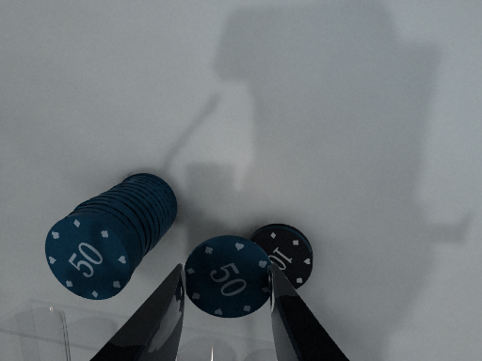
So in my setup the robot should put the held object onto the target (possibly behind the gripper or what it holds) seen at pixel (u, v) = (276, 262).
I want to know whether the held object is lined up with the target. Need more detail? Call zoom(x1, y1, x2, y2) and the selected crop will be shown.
zoom(80, 91, 350, 361)
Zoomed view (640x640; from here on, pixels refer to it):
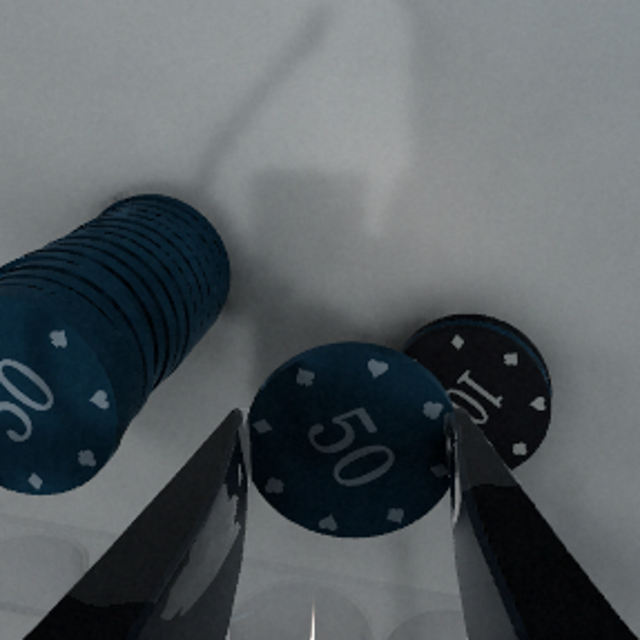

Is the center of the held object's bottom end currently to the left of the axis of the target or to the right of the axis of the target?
left

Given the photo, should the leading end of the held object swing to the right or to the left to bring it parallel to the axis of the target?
right

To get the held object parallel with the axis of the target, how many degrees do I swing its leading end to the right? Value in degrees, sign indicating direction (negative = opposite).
8

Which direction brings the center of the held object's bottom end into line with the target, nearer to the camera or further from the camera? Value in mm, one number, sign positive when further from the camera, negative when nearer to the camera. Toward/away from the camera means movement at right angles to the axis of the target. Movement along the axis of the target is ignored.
8

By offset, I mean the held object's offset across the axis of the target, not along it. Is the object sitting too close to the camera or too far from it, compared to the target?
Too close

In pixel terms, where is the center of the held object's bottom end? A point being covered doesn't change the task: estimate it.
(352,438)

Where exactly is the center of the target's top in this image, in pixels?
(465,407)

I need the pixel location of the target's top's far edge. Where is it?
(452,478)

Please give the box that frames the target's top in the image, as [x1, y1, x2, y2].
[382, 330, 551, 479]

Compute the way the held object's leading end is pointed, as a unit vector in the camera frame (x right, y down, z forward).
[0.01, -0.25, 0.97]

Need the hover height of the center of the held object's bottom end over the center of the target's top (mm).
30 mm

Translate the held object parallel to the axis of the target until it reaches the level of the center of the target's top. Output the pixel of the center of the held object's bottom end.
(378,359)
